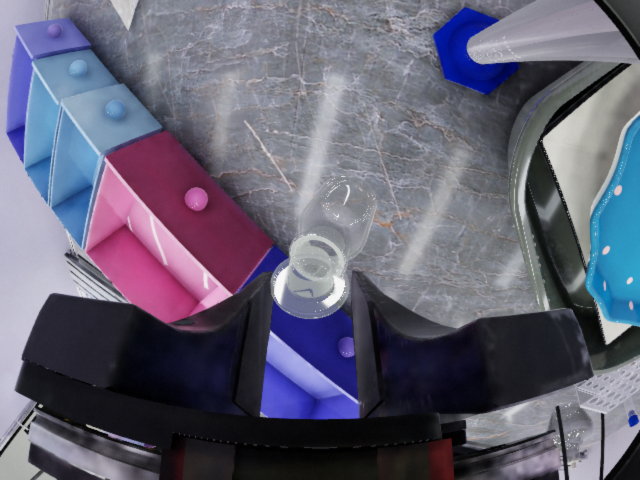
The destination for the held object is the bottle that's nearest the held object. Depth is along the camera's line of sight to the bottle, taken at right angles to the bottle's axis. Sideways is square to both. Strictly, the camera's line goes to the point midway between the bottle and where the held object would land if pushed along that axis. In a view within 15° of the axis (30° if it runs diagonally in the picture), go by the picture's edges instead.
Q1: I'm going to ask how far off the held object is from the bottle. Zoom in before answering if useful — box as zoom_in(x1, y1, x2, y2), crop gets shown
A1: zoom_in(260, 220, 360, 320)
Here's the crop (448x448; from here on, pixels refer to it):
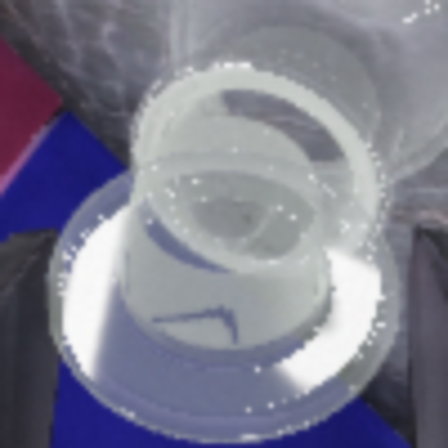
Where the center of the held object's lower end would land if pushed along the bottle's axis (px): (240, 171)
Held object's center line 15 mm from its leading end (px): (224, 268)
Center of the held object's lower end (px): (226, 197)
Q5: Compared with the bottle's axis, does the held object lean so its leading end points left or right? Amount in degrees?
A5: 14° left
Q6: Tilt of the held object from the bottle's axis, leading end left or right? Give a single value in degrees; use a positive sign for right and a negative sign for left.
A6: -14
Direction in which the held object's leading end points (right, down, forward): [-0.01, -0.46, 0.89]
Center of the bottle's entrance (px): (255, 177)
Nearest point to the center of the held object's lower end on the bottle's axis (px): (241, 204)
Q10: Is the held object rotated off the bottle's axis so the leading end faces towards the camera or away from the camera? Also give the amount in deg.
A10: 12° away
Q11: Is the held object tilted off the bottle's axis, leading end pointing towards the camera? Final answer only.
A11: No
